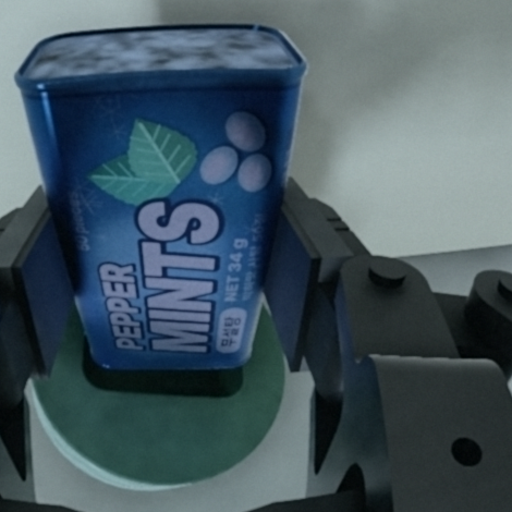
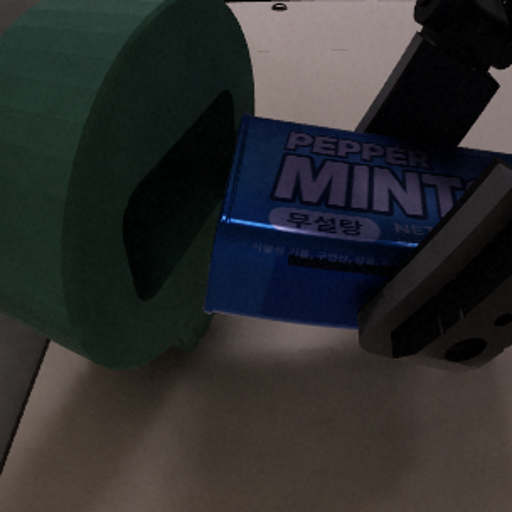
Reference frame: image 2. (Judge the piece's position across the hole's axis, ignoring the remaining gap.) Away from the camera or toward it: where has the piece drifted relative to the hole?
Away from it
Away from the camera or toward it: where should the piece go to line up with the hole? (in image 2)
Toward it
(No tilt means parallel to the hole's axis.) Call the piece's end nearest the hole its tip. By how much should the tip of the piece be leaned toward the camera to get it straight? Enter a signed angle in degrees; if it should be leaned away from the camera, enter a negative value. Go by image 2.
-16°
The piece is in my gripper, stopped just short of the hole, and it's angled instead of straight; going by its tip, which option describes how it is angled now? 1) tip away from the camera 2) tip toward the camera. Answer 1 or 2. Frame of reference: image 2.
2
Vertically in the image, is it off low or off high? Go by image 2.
Low
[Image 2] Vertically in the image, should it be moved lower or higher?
Higher
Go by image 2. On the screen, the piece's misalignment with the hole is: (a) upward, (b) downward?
(b) downward
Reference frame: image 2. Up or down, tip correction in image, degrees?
Up 3°
